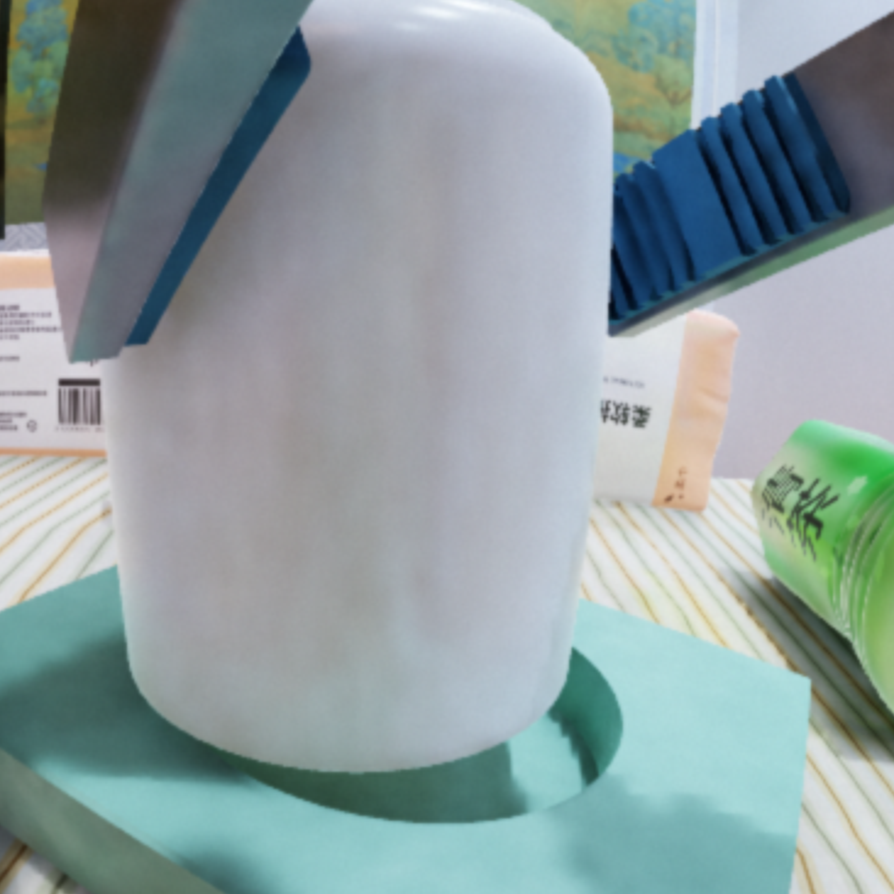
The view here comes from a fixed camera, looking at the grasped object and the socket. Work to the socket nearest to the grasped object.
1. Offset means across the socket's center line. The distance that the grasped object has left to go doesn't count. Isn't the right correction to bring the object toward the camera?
Yes
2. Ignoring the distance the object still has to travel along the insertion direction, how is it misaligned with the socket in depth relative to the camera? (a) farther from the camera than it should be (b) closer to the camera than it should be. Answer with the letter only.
a
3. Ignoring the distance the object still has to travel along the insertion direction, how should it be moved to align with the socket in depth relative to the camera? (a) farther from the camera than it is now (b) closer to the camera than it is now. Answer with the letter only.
b
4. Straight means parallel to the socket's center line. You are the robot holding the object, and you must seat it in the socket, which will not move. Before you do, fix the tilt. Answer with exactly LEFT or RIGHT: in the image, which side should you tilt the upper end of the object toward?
RIGHT
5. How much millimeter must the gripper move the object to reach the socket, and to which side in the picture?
9.5 mm to the right
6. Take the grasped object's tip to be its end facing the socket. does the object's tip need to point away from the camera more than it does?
no
